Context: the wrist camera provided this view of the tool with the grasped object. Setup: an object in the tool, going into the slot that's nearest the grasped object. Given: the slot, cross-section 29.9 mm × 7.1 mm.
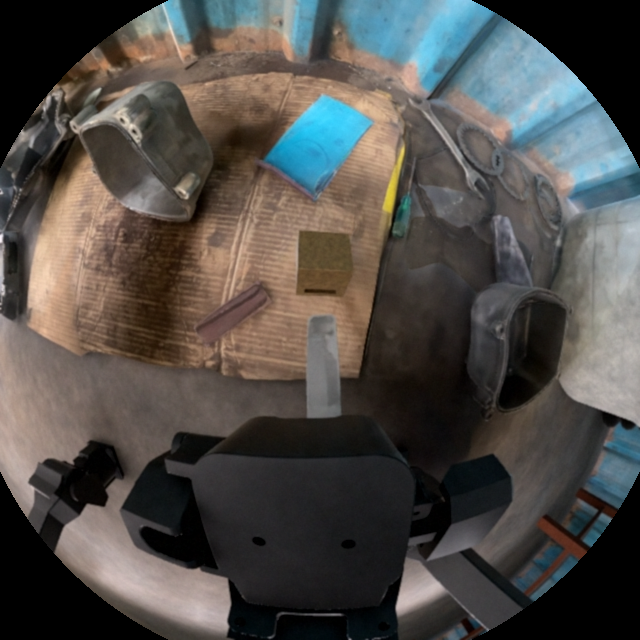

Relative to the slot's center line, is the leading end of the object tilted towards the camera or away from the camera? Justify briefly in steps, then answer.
If it were straight, the object would be seen about 65° from end-on
It's seen about 69° from end-on
Its tail end leans 69 - 65 = 4° away from the camera, so its leading end points towards the camera
Final answer: Towards

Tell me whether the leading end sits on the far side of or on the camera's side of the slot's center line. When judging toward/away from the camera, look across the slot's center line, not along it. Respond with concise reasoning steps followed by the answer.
Leading end at (321, 314), slot at (320, 291)
Gap along the axis ≈ 27.8 mm
Pushed straight in, it lands at (320, 285)
Its miss has a component of 5.5 px towards the camera
Scale that way ≈ 0.58 px/mm
Offset = 5.5 / 0.58 = 9.5 mm
Final answer: Camera's side

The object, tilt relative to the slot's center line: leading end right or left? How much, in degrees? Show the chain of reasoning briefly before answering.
Leading end at (321, 314)
50 mm back along its center line: (323, 376)
If it were straight, that would be at (324, 375)
The difference has a component of 0.5 px left
At about 1.32 px/mm, that's 0.5 / 1.32 = 0.4 mm
Its tail end leans asin(0.4 / 50) = 0° that way
Final answer: 0 degrees

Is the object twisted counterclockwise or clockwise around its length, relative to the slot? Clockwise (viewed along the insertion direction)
Counterclockwise

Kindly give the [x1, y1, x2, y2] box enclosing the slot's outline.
[303, 288, 337, 293]

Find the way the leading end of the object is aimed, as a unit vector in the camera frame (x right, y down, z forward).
[-0.02, -0.94, 0.33]

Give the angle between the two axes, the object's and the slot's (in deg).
4 degrees
